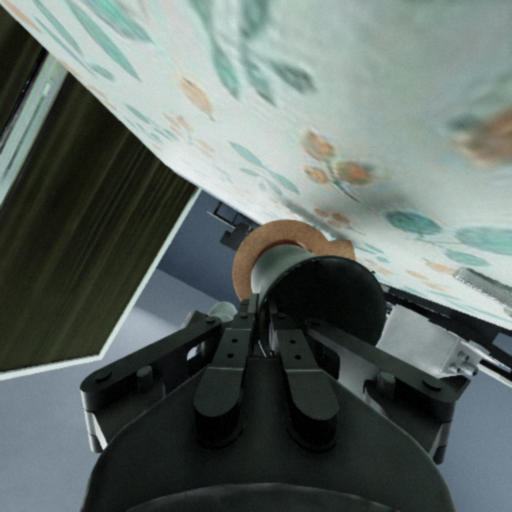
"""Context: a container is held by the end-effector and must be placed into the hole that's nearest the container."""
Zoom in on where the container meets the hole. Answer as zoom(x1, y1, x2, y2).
zoom(220, 190, 360, 330)
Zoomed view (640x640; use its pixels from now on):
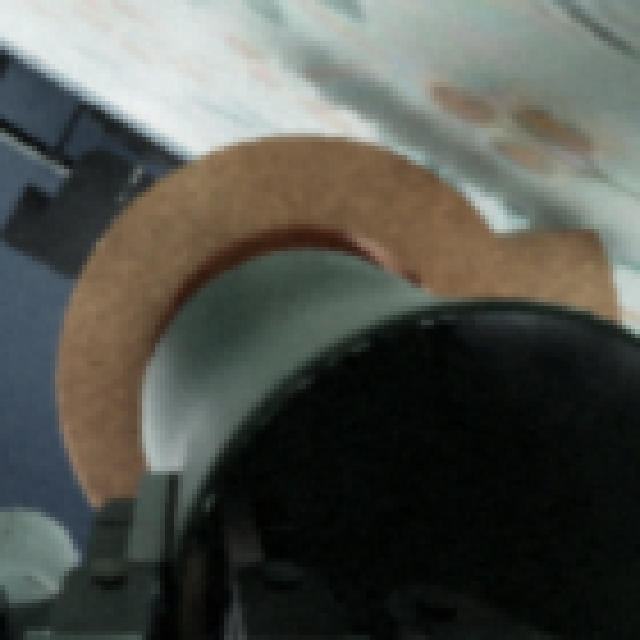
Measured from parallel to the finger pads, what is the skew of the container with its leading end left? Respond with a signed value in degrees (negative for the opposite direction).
8
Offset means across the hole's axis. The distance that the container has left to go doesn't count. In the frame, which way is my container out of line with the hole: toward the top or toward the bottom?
bottom
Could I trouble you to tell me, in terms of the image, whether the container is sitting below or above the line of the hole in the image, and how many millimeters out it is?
Below, 3.9 mm
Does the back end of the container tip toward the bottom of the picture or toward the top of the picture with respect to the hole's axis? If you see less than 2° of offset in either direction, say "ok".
down
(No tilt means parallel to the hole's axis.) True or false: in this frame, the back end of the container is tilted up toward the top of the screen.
False
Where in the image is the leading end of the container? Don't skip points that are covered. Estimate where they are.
(299, 407)
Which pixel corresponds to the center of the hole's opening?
(301, 380)
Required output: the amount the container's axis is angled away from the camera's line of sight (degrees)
23
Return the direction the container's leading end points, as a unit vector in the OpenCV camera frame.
[-0.11, -0.18, 0.98]
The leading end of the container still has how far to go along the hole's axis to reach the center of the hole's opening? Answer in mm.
Hard to tell at this size: roughly 0 to 24 mm. A closer look would help.
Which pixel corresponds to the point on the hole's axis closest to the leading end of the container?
(314, 391)
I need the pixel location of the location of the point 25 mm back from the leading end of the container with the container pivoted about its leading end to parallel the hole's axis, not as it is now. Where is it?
(323, 432)
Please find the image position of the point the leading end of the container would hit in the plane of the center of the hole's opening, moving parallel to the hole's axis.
(287, 395)
